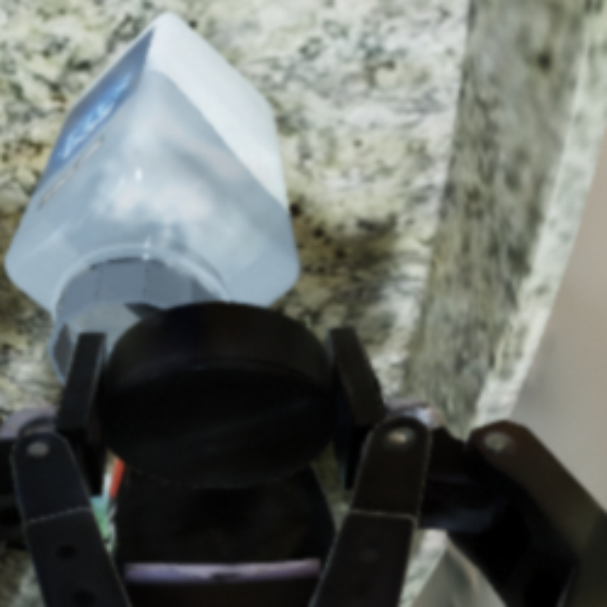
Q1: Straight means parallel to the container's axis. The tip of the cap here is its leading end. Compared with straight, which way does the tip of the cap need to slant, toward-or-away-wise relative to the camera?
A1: Away from the camera
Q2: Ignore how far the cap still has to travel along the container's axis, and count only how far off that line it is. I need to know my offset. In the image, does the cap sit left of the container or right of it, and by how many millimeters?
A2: Right of it, 21.3 mm
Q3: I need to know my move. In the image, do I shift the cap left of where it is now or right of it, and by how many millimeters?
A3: Left of it, 21.3 mm
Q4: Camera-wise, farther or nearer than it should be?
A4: Nearer
